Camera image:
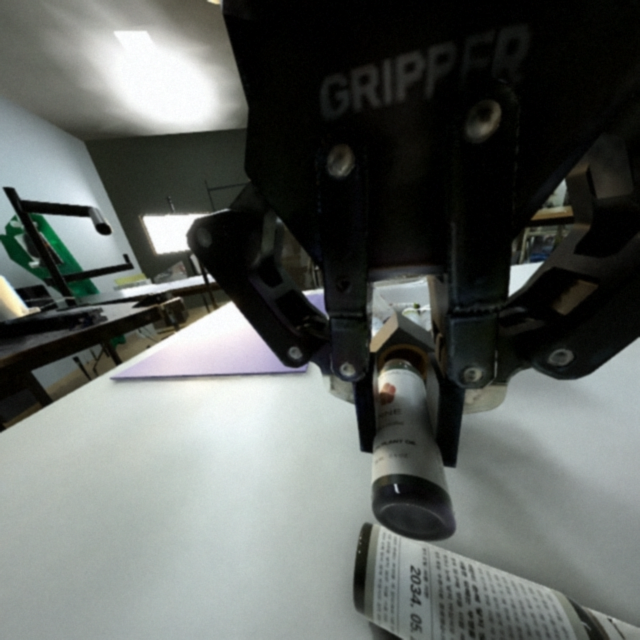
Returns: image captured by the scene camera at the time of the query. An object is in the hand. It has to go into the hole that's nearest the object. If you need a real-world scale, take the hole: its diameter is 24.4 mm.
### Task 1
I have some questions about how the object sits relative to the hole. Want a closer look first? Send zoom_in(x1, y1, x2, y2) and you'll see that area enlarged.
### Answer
zoom_in(280, 300, 530, 550)
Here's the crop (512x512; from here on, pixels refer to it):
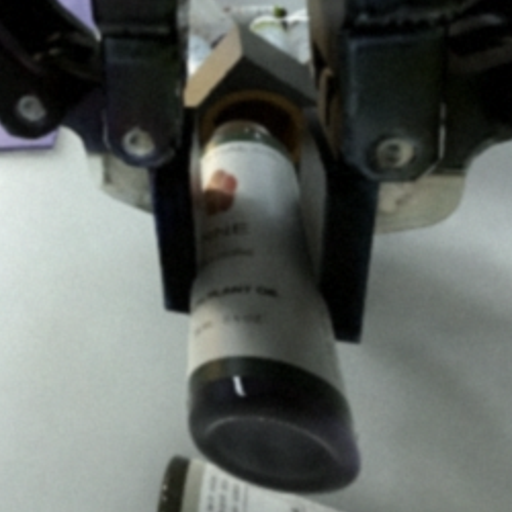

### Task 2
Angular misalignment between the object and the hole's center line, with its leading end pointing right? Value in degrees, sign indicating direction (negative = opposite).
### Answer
+1

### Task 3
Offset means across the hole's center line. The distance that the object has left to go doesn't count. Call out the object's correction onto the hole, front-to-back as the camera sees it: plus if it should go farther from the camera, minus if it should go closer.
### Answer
+3 mm

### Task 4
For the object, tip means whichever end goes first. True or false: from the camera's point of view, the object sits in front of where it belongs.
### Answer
True

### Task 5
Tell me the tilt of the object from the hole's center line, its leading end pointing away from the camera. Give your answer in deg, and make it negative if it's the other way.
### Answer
-4

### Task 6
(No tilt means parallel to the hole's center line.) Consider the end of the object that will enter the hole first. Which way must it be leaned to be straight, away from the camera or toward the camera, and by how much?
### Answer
Away from the camera, 4°
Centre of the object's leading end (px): [241, 143]
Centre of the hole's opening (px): [253, 135]
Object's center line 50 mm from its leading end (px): [257, 318]
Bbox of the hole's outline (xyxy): [210, 99, 298, 168]
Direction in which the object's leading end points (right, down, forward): [0.26, -0.44, 0.86]
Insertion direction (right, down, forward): [0.26, -0.38, 0.89]
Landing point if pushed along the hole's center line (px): [239, 128]
